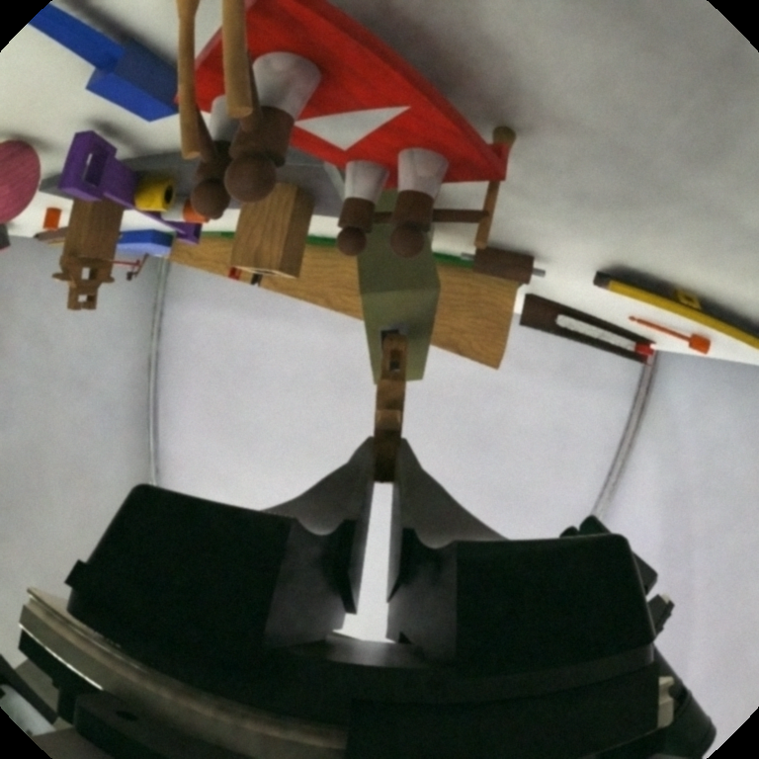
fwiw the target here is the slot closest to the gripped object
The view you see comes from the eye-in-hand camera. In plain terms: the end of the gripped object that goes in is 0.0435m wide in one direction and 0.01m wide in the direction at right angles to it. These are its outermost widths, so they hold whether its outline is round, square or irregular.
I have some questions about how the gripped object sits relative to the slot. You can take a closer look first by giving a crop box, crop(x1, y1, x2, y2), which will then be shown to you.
crop(260, 250, 580, 570)
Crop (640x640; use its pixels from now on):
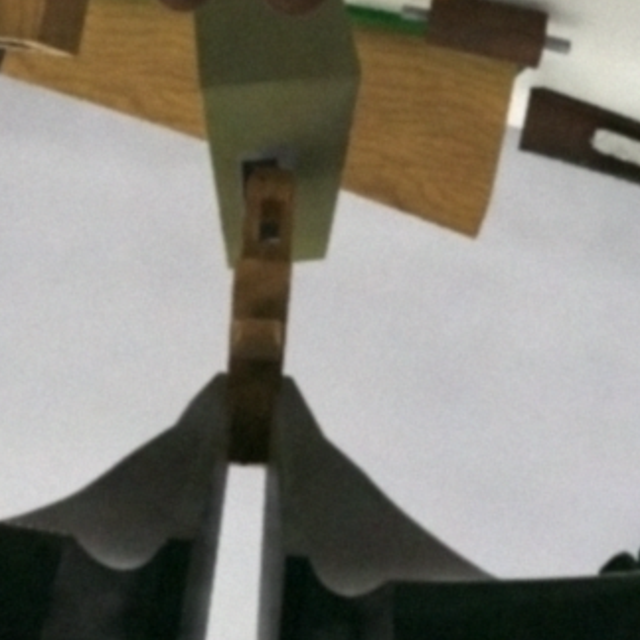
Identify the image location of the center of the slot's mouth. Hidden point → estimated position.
[267, 204]
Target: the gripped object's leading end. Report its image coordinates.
[272, 179]
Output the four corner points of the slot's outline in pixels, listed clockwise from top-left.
[241, 161], [293, 155], [287, 237], [247, 242]
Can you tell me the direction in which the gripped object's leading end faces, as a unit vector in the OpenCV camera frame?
[0.09, -0.94, 0.32]
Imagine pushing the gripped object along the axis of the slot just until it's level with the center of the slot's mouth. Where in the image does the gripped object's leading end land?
[271, 170]
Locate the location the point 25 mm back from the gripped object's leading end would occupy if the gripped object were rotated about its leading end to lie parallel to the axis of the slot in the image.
[287, 288]
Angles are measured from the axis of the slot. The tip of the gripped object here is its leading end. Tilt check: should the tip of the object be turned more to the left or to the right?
left
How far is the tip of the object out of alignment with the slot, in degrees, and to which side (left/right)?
11 degrees, right
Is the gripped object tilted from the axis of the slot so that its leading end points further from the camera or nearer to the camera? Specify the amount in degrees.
1 degree nearer
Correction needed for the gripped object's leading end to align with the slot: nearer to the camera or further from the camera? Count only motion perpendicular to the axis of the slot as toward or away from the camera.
Further
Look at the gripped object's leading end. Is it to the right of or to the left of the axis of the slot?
Right
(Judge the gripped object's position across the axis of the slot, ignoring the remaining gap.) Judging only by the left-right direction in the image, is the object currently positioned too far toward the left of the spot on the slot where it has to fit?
No
